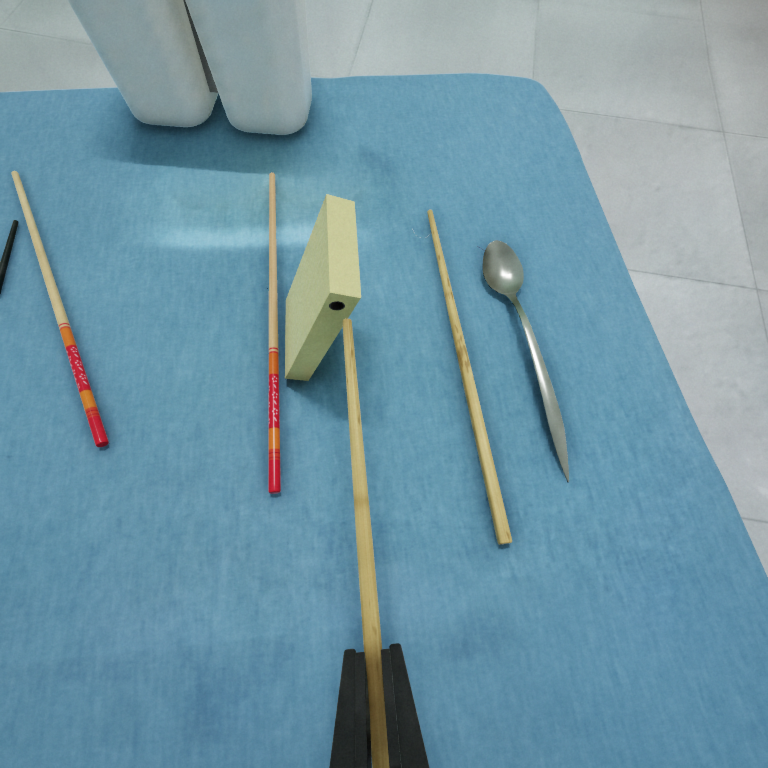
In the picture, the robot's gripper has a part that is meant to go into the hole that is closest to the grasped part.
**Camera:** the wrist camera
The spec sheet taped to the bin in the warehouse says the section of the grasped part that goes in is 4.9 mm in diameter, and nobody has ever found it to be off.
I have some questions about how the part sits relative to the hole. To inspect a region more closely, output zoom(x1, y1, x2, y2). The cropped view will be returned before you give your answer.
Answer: zoom(290, 290, 390, 390)
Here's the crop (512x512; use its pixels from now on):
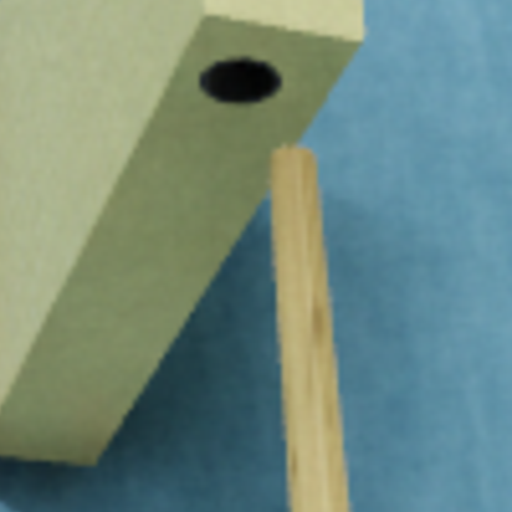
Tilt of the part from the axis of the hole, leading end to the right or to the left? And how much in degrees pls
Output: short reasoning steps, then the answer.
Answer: Leading end at (291, 151)
20 mm back along its center line: (309, 381)
If it were straight, that would be at (302, 365)
The difference has a component of 6.6 px to the right
At about 12.42 px/mm, that's 6.6 / 12.42 = 0.5 mm
Its tail end leans asin(0.5 / 20) = 1° that way, so its leading end points to the left
=> Left, 1°
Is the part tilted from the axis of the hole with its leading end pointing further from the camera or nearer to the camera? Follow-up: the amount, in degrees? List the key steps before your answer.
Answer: If it were straight, the part would be seen about 58° from end-on
It's seen about 68° from end-on
Its tail end leans 68 - 58 = 10° further from the camera, so its leading end points nearer to the camera
=> Nearer, 10°
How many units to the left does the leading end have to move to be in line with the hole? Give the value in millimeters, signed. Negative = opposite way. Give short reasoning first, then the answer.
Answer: Leading end at (291, 151), hole at (240, 81)
Gap along the axis ≈ 7.1 mm
Pushed straight in, it lands at (287, 79)
Its miss has a component of 46.9 px to the right
Scale that way ≈ 11.85 px/mm
Offset = 46.9 / 11.85 = 4.0 mm
=> 4.0
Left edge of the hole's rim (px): (205, 82)
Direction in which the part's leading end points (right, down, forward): [-0.09, -0.97, 0.23]
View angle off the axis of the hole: 56°
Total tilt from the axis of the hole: 10°
